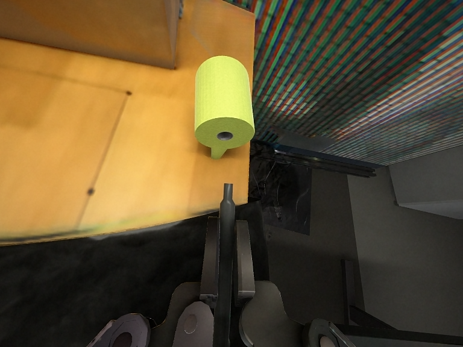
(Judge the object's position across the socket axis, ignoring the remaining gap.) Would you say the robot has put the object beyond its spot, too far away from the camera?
No

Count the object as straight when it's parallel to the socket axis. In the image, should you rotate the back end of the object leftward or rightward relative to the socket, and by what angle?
Rightward, 6°

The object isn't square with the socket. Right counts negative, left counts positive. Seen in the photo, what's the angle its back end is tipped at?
6°

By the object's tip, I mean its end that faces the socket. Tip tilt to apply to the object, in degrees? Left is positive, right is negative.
+6°

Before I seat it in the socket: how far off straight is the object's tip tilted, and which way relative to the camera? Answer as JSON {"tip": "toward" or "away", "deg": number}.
{"tip": "toward", "deg": 11}

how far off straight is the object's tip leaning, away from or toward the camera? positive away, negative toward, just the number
-11°

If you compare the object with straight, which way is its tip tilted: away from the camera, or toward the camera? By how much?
Toward the camera, 11 degrees
